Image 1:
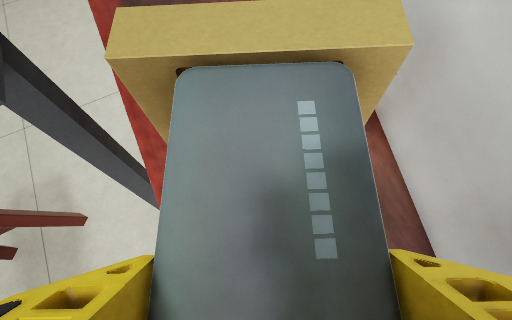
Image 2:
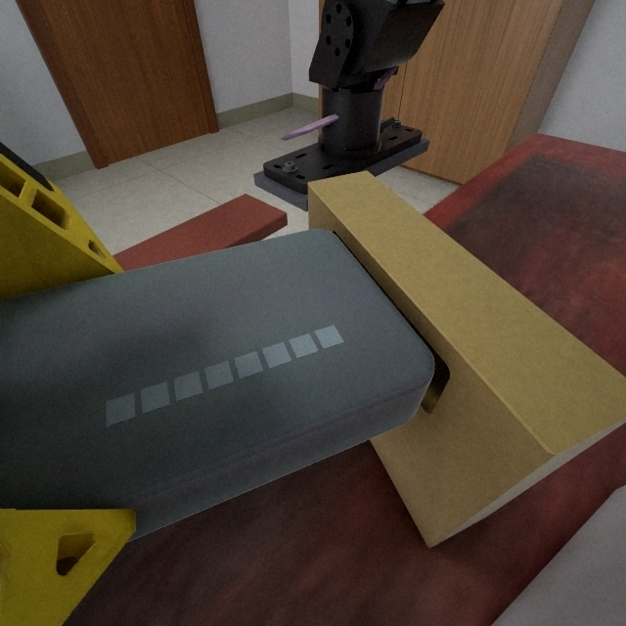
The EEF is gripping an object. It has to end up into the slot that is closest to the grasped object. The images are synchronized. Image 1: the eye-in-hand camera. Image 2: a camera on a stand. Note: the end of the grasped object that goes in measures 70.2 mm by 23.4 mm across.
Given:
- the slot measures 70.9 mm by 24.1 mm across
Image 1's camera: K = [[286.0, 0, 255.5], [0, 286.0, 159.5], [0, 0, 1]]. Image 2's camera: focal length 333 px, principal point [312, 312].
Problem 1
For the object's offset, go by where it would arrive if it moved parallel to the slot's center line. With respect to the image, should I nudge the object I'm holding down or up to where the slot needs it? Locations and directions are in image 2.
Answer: down

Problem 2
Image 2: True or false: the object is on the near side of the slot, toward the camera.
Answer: True

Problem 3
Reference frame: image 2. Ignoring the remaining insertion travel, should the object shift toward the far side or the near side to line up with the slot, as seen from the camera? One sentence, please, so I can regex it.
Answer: It should shift toward the far side.
